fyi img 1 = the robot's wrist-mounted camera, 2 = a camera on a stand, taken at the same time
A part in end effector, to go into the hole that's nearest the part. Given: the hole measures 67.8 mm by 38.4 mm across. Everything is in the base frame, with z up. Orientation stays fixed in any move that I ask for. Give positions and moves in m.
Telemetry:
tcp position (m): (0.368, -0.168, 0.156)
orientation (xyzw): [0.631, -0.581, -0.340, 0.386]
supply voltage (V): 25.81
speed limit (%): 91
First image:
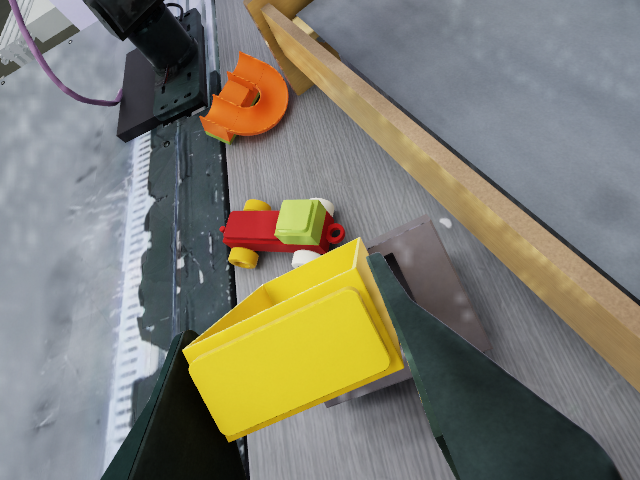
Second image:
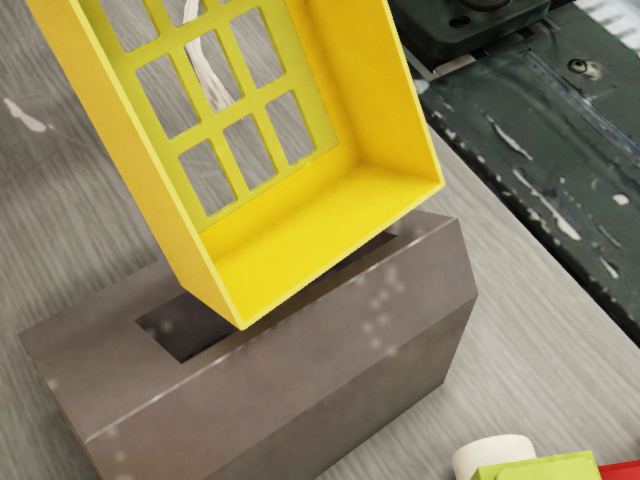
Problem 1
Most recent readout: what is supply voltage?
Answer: 25.81 V
